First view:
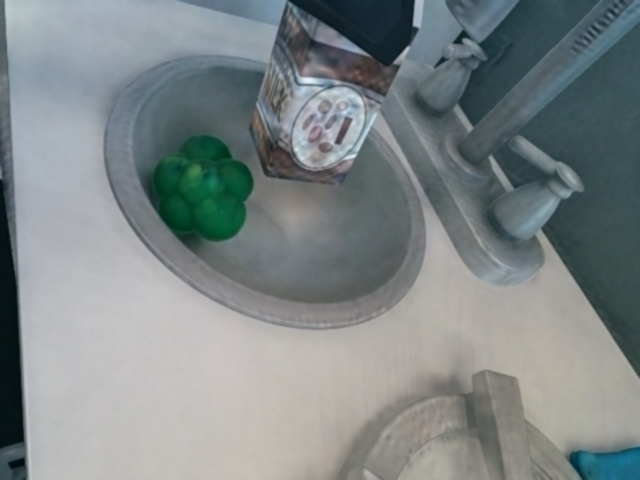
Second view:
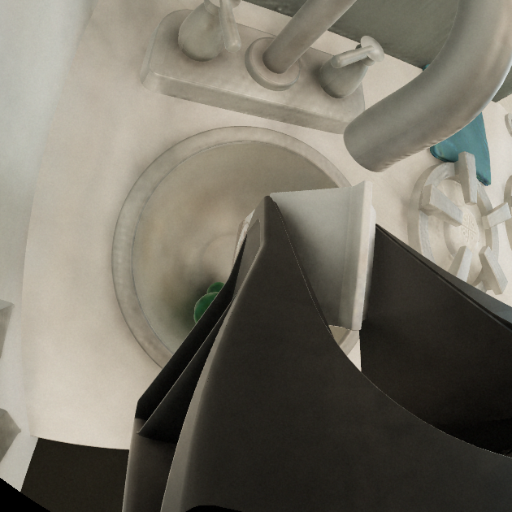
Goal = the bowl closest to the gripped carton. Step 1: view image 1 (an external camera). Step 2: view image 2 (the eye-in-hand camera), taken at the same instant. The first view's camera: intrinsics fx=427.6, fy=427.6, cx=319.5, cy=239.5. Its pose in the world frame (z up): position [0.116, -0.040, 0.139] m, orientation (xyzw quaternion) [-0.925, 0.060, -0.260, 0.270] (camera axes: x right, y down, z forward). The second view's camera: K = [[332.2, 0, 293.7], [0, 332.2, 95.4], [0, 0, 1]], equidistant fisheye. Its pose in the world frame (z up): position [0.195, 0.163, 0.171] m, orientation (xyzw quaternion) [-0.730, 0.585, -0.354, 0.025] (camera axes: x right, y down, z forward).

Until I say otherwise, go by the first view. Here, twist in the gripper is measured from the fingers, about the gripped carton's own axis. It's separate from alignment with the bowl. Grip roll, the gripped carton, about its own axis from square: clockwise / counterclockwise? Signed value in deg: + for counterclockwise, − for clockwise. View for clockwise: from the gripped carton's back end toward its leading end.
3
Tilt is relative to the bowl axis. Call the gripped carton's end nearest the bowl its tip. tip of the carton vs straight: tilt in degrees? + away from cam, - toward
-9°
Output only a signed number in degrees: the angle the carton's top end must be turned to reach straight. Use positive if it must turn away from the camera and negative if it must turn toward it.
-9
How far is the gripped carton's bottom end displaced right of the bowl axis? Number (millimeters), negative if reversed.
-2
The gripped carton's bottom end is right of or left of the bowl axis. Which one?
left
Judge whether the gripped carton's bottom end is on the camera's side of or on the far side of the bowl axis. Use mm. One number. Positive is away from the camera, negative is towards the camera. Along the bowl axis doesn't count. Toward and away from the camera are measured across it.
1
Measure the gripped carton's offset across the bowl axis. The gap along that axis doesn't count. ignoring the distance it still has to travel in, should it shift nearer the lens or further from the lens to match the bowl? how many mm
nearer the lens, 1 mm
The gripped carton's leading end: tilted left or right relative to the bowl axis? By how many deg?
9° right
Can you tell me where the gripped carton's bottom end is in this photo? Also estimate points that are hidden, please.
(294, 156)
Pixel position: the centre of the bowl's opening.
(291, 168)
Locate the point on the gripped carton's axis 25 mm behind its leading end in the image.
(313, 108)
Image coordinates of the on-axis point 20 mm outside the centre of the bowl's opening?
(309, 139)
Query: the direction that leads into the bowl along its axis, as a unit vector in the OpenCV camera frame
[-0.45, 0.53, 0.72]
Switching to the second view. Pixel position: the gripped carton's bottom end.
(269, 263)
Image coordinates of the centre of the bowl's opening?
(267, 262)
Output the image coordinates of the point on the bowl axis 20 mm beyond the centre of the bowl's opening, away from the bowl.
(284, 261)
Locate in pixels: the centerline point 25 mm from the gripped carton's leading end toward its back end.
(282, 262)
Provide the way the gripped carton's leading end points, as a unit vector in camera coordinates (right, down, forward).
[-0.29, 0.48, 0.83]
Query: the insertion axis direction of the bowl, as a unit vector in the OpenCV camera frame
[-0.49, 0.45, 0.75]
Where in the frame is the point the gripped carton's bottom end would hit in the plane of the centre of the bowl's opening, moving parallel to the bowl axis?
(264, 263)
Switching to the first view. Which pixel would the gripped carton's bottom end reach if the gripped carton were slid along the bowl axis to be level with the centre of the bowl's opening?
(289, 165)
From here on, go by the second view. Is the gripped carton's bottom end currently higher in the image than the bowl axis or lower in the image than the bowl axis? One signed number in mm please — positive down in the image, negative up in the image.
0
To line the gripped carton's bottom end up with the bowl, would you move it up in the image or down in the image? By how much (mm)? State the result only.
0 mm
